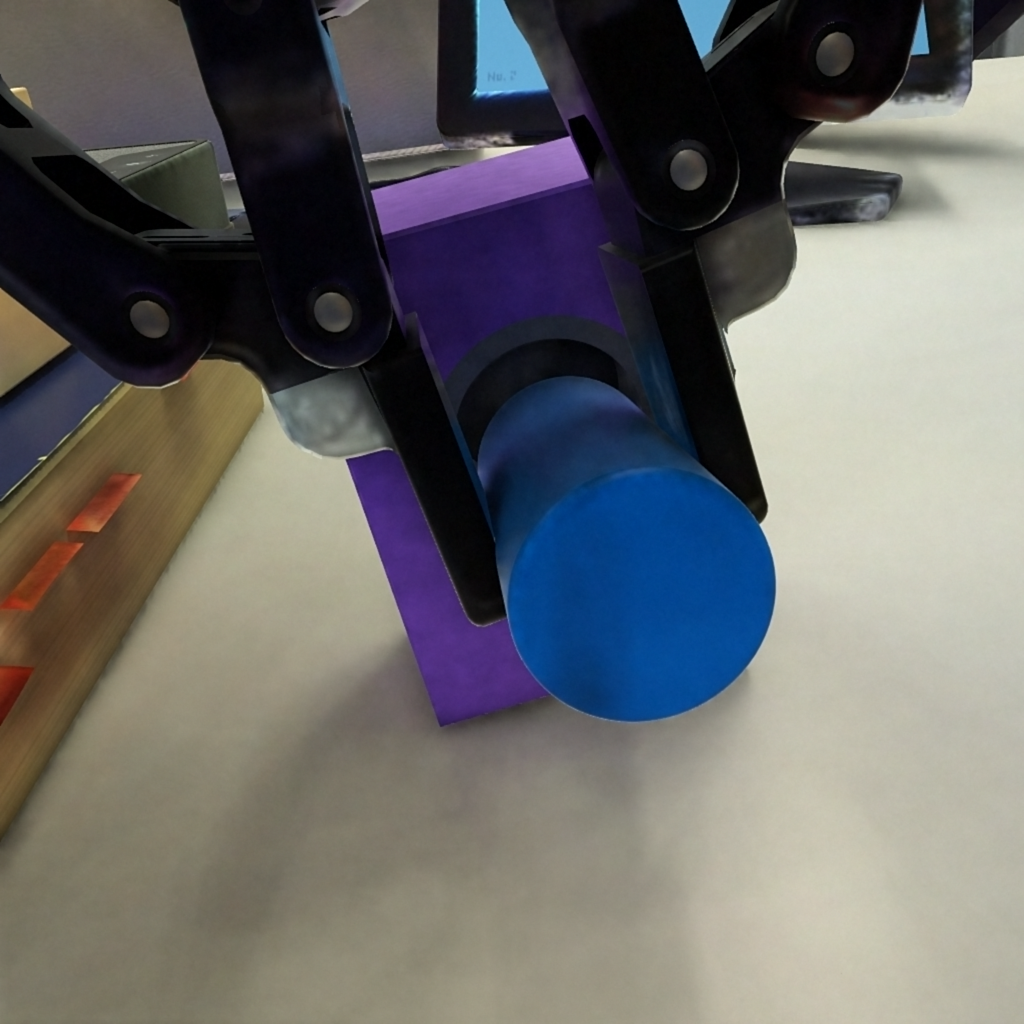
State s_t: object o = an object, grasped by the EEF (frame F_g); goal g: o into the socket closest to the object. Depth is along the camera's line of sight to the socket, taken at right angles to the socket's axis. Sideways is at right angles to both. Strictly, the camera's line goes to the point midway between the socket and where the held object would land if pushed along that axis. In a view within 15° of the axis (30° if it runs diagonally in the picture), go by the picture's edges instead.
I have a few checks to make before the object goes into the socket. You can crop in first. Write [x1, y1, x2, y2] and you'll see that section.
[340, 260, 930, 850]
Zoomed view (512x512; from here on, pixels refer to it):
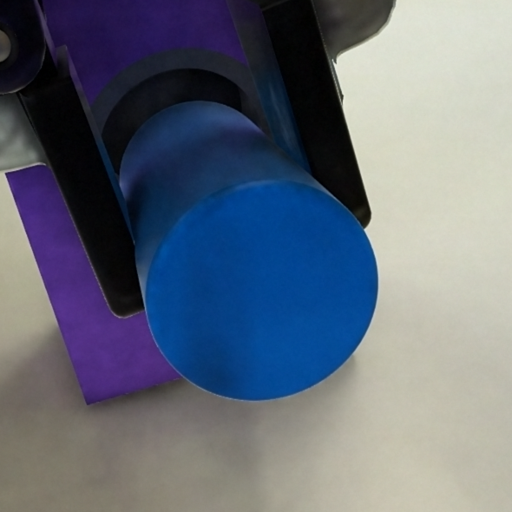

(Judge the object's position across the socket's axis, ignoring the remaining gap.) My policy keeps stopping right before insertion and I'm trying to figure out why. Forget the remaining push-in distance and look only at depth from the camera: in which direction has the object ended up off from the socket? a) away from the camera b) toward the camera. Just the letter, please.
a

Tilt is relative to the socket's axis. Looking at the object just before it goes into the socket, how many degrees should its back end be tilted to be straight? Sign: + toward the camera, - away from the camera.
-12°
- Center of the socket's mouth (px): (181, 148)
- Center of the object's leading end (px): (196, 176)
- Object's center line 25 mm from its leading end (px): (217, 214)
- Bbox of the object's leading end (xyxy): [119, 100, 271, 249]
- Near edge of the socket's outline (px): (146, 78)
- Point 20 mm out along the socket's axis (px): (204, 194)
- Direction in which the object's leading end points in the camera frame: [-0.09, -0.29, 0.95]
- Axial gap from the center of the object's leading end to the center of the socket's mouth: 4 mm
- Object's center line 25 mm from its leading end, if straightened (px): (228, 241)
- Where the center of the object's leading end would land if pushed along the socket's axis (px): (192, 169)
